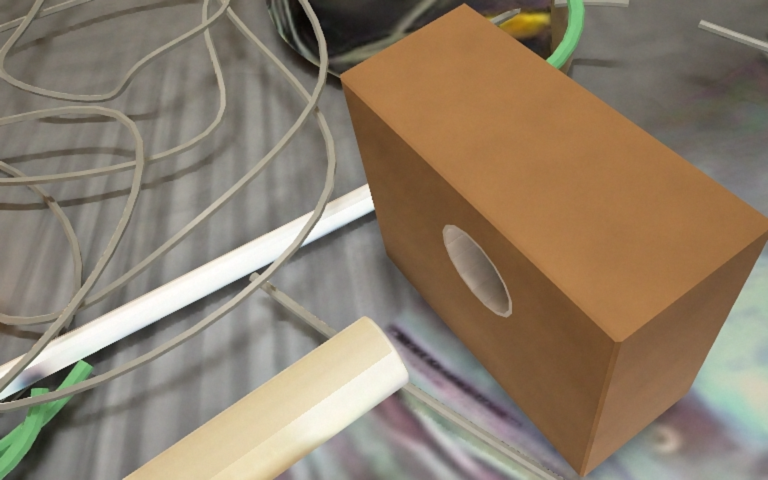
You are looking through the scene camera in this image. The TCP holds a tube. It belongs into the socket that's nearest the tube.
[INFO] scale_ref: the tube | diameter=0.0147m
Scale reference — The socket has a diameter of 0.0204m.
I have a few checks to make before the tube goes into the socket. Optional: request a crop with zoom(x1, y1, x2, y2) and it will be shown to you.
zoom(240, 60, 660, 480)
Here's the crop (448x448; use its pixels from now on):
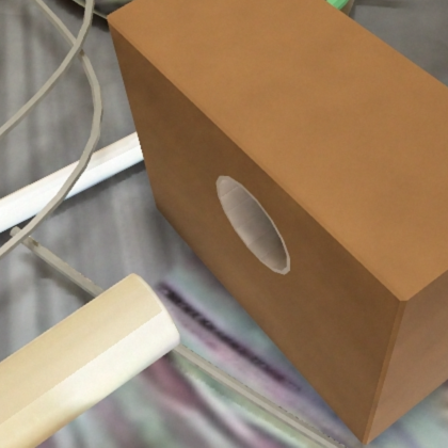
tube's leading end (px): [158, 306]
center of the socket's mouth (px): [251, 225]
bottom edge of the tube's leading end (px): [182, 342]
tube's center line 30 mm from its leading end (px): [11, 408]
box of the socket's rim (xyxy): [219, 179, 286, 270]
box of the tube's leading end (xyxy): [133, 272, 183, 342]
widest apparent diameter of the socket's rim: 108 px
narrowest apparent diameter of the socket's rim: 33 px
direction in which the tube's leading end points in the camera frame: [0.82, -0.53, 0.23]
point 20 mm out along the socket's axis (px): [167, 283]
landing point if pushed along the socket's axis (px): [268, 230]
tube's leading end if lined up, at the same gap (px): [146, 297]
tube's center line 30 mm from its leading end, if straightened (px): [11, 408]
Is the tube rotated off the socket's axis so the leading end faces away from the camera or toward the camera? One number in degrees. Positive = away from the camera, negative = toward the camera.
0
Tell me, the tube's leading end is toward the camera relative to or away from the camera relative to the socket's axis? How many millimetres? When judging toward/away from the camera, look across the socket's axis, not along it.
toward, 6.0 mm
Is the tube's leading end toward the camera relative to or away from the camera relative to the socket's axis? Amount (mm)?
toward, 6.0 mm
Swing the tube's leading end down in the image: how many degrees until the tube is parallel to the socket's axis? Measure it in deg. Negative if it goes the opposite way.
0
